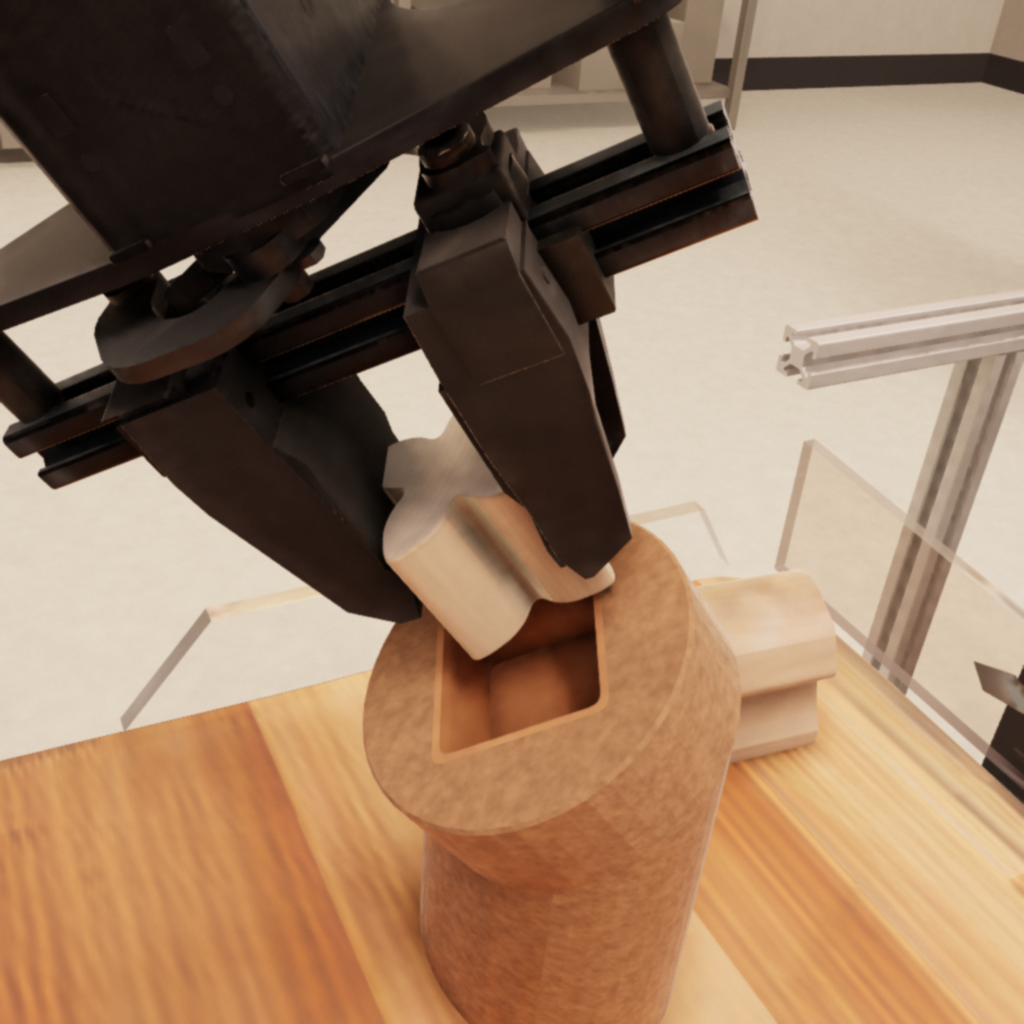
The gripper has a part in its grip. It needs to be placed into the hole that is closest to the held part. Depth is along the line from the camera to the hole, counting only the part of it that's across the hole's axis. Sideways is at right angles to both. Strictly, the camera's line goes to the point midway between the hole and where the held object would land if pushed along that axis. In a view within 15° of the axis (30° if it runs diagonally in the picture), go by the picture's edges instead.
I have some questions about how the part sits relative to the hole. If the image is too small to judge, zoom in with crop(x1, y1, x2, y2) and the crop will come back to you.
crop(320, 300, 890, 870)
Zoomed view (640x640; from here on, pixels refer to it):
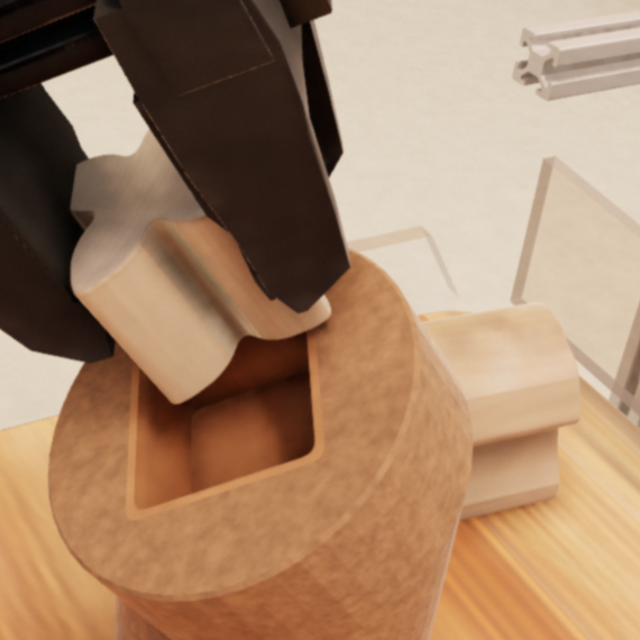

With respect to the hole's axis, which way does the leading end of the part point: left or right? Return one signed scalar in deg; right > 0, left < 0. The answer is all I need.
-1

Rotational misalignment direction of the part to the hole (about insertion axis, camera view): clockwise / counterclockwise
counterclockwise

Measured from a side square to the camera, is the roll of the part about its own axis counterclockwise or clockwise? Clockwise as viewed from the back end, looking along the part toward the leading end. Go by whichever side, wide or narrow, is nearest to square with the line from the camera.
Clockwise

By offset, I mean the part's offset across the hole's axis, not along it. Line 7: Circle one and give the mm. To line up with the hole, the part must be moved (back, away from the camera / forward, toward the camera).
Forward, toward the camera, 11.0 mm

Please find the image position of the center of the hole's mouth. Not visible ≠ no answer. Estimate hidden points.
[221, 400]

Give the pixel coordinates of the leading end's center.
[232, 302]

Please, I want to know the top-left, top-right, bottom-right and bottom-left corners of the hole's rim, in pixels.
[137, 356], [302, 294], [319, 451], [134, 513]

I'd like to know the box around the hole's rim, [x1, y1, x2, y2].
[134, 294, 319, 513]

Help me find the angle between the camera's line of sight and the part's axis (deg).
48

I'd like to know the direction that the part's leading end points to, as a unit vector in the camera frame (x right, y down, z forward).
[0.46, 0.62, 0.63]

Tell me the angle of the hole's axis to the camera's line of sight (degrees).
45

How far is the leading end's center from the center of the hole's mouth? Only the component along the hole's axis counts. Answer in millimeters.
1.7 mm

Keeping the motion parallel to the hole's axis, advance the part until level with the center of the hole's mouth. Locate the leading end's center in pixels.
[237, 309]

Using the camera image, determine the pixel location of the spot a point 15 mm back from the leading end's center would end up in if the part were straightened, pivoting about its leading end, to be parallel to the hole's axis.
[177, 234]

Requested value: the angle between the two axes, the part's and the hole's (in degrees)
1
